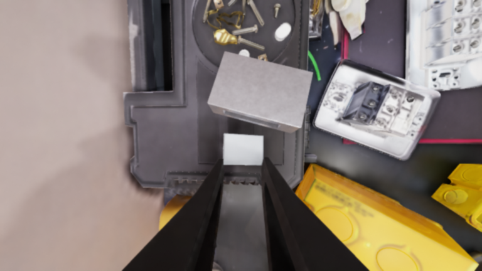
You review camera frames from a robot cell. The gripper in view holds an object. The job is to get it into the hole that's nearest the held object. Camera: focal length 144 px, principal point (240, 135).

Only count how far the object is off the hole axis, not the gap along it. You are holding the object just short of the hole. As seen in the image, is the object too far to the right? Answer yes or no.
No
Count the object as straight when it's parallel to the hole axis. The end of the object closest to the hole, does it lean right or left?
It leans left.
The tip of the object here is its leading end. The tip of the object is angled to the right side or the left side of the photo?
It is angled to the left side.
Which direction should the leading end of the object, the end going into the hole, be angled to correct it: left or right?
right
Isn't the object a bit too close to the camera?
No
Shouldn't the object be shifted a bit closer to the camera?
Yes
